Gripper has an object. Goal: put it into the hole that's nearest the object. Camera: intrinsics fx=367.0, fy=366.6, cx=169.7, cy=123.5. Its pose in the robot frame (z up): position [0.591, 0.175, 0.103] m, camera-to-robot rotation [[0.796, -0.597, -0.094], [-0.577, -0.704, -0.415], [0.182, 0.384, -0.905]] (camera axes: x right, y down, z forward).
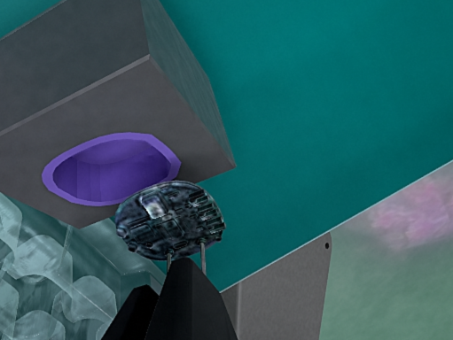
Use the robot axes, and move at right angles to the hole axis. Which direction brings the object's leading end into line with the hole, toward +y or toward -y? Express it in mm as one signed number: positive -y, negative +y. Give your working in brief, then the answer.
Move to the right ≈ -12.0 mm, along [0.84, -0.54, 0.04]
Move away from the viewer ≈ 1.3 mm, along [-0.46, -0.76, -0.46]
y: -12.0 × -0.54 + 1.3 × -0.76 = 5.5 mm
=> -5.5
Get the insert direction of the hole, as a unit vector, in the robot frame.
[0.28, 0.36, -0.89]
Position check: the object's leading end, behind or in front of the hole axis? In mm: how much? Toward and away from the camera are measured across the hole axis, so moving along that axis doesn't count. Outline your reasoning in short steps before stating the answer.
Leading end at (169, 221), hole at (113, 173)
Gap along the axis ≈ 15.3 mm
Pushed straight in, it lands at (160, 164)
Its miss has a component of 2.8 px toward the viewer
Scale that way ≈ 2.15 px/mm
Offset = 2.8 / 2.15 = 1.3 mm
=> 1.3 mm in front
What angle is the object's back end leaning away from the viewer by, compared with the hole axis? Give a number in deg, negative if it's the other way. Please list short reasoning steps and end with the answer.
If it were straight, the object would be seen about 66° from end-on
It's seen about 42° from end-on
Its back end leans 66 - 42 = 24° toward the viewer, so its leading end points away from the viewer
=> -24
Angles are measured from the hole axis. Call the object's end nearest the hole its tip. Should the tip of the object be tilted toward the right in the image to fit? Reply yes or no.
no
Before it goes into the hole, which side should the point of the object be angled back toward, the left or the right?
It should be angled back toward the left.
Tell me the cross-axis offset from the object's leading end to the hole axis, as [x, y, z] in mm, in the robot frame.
[-10.7, 5.5, -1.1]
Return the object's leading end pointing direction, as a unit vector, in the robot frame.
[0.26, -0.10, -0.96]
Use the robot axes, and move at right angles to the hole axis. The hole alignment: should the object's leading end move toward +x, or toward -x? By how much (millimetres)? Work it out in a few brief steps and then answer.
Move to the right ≈ -12.0 mm, along [0.84, -0.54, 0.04]
Move away from the viewer ≈ 1.3 mm, along [-0.46, -0.76, -0.46]
x: -12.0 × 0.84 + 1.3 × -0.46 = -10.7 mm
=> 10.7 mm -x
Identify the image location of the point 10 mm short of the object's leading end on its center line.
(164, 255)
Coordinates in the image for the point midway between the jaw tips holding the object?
(176, 289)
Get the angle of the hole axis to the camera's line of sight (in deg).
58
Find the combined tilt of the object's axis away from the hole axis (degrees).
27
